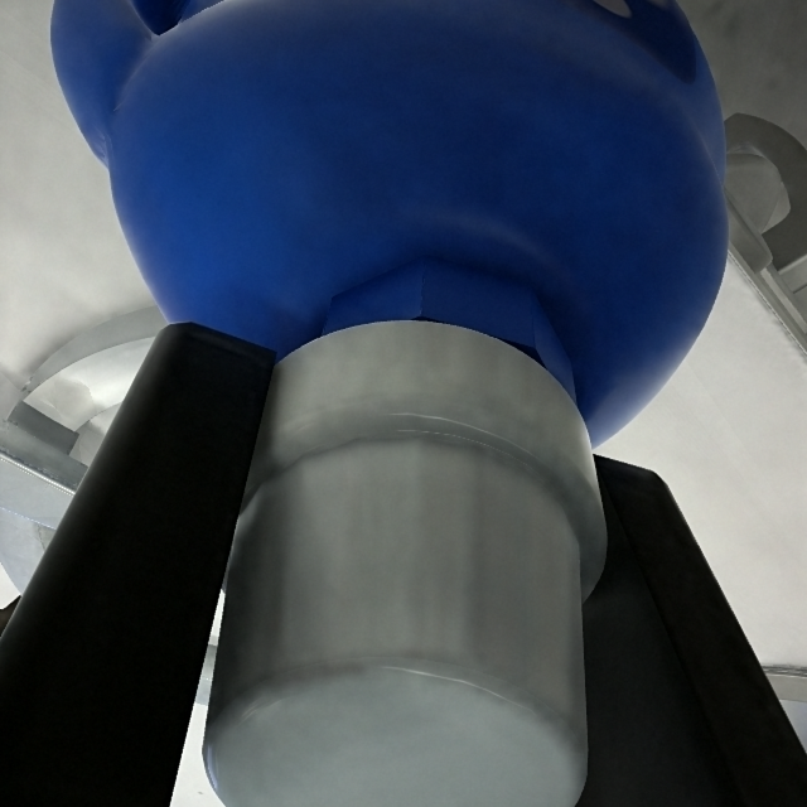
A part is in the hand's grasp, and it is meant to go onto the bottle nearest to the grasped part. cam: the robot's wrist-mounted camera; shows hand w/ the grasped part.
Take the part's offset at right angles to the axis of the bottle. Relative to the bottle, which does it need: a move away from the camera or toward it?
toward
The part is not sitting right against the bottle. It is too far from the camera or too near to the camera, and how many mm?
Too far from the camera, by 2 mm.
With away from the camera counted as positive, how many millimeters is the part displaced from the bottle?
2 mm
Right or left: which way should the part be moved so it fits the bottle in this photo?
right
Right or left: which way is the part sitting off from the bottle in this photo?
left
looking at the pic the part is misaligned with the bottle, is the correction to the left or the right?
to the right
